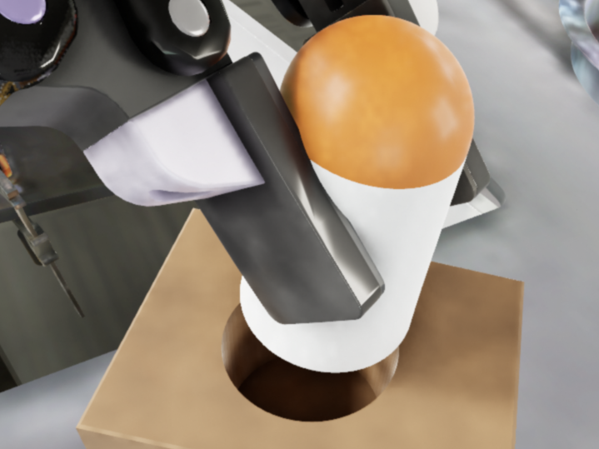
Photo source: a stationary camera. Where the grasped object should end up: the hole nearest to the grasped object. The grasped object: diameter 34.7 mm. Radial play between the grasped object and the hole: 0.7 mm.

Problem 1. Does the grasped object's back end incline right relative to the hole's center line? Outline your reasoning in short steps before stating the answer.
Leading end at (327, 299)
50 mm back along its center line: (382, 97)
If it were straight, that would be at (349, 86)
The difference has a component of 33.3 px right
At about 6.94 px/mm, that's 33.3 / 6.94 = 4.8 mm
Its back end leans asin(4.8 / 50) = 6° that way, so its leading end points left
Answer: Yes

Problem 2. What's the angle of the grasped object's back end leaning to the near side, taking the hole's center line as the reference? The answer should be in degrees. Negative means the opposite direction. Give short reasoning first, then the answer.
If it were straight, the grasped object would be seen about 38° from end-on
It's seen about 37° from end-on
Its back end leans 38 - 37 = 1° to the near side, so its leading end points to the far side
Answer: 1

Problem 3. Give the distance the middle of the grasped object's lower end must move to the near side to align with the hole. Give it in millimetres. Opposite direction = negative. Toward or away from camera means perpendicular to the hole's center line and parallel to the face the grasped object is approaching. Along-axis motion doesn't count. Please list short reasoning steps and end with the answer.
Leading end at (327, 299), hole at (312, 342)
Gap along the axis ≈ 7.8 mm
Pushed straight in, it lands at (325, 321)
Its miss has a component of 21.8 px to the far side
Scale that way ≈ 3.93 px/mm
Offset = 21.8 / 3.93 = 5.5 mm
Answer: 5.5

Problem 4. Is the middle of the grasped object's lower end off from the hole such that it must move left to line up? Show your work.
Leading end at (327, 299), hole at (312, 342)
Gap along the axis ≈ 7.8 mm
Pushed straight in, it lands at (325, 321)
Its miss has a component of 11.4 px right
Scale that way ≈ 4.83 px/mm
Offset = 11.4 / 4.83 = 2.4 mm
Answer: Yes

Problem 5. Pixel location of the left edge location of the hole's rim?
(222, 335)

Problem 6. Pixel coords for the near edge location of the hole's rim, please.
(304, 421)

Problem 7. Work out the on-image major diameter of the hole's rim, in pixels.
177 px

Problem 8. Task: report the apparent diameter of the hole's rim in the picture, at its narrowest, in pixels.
146 px

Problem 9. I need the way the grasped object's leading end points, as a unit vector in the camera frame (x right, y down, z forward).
[-0.24, 0.59, 0.77]

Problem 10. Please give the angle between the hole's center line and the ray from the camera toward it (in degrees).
34 deg
